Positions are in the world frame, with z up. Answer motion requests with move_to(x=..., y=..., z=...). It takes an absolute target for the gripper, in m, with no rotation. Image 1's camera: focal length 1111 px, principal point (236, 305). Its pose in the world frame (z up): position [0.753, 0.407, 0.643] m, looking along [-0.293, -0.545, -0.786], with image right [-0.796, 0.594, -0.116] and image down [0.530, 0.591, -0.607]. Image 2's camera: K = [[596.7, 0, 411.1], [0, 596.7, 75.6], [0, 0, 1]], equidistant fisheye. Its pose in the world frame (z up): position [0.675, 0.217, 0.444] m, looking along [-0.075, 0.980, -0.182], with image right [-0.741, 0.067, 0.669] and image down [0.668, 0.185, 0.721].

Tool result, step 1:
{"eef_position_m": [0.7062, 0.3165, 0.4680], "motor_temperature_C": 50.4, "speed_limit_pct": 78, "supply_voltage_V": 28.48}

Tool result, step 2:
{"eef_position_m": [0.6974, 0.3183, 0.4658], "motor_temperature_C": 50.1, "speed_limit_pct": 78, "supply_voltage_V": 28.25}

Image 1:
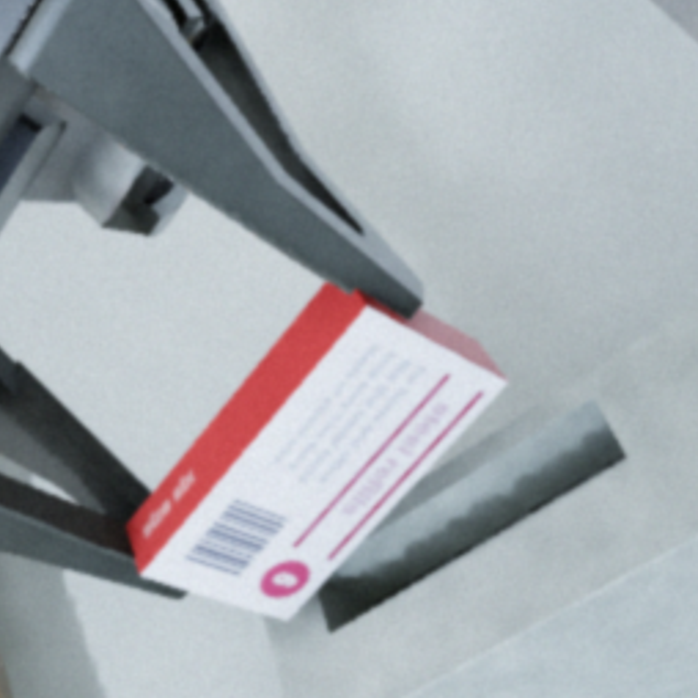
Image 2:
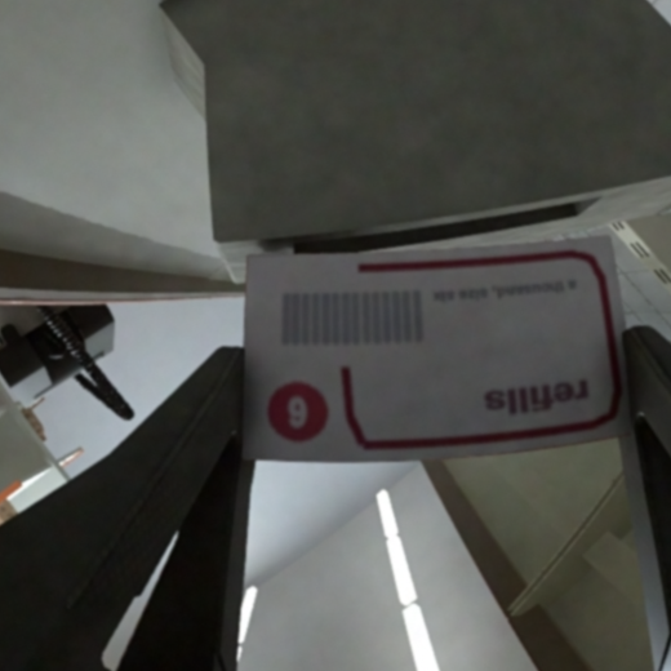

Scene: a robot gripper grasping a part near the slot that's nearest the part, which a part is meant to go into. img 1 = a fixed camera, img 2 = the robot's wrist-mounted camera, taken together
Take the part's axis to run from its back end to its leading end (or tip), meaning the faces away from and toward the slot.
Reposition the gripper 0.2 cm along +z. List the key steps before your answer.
Now at [0.6974, 0.3183, 0.4658]
Move by [0.0000, 0.0000, 0.0020]
x: 0.6974 + 0.0000 = 0.6974
y: 0.3183 + 0.0000 = 0.3183
z: 0.4658 + 0.0020 = 0.4678
So: move_to(x=0.6974, y=0.3183, z=0.4678)
